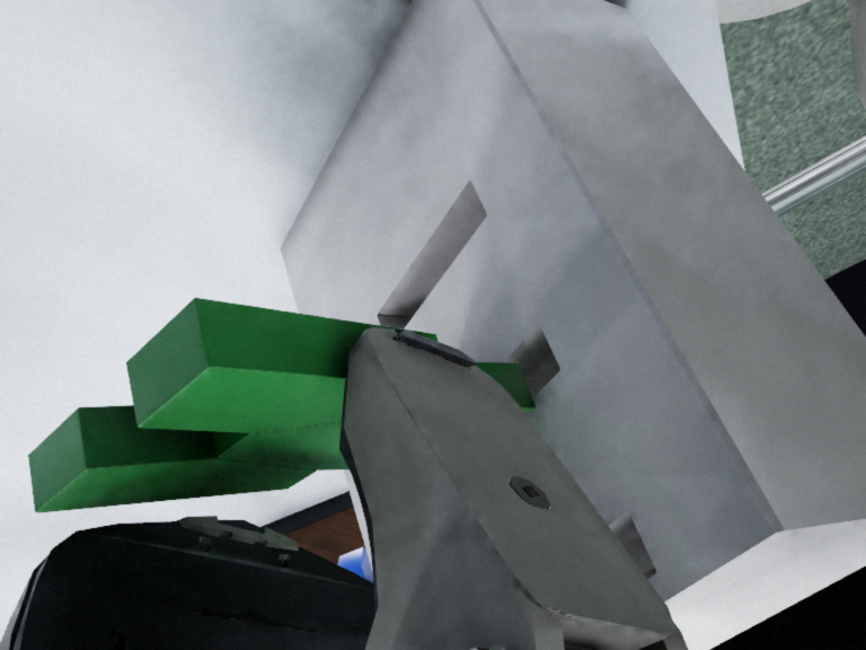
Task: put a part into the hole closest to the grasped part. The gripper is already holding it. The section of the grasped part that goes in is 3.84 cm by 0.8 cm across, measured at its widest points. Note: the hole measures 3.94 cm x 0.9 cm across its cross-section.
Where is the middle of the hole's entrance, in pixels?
(485, 414)
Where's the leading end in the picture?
(471, 417)
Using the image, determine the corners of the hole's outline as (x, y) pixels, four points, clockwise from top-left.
(539, 323), (560, 369), (439, 493), (424, 451)
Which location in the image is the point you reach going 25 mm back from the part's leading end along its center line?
(361, 417)
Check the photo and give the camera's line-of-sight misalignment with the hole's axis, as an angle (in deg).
52
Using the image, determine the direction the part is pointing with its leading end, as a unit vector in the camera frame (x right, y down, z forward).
[0.68, 0.08, 0.73]
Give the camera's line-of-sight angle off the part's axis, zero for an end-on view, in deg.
40
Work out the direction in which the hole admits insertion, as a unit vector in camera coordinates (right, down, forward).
[0.83, 0.05, 0.56]
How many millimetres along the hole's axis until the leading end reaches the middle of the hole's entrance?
3.3 mm
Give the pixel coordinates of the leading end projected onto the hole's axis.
(469, 414)
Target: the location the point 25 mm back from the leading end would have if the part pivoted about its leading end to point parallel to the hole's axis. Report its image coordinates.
(339, 419)
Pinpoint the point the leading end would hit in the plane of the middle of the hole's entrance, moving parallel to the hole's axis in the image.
(487, 417)
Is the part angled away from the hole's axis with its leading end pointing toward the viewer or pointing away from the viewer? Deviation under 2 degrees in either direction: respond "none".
away
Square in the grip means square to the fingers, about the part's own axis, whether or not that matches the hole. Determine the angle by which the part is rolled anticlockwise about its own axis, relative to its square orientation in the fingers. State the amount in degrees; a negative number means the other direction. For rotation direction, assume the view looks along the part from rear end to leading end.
-9
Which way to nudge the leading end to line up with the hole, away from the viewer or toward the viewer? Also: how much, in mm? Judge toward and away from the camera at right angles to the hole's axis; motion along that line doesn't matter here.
0.4 mm away
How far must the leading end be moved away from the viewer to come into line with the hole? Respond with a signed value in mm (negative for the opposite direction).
0.4
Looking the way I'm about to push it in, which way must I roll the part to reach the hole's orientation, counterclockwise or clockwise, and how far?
Counterclockwise, 9°.
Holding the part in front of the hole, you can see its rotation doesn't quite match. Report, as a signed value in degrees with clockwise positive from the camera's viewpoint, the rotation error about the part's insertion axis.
+9 degrees
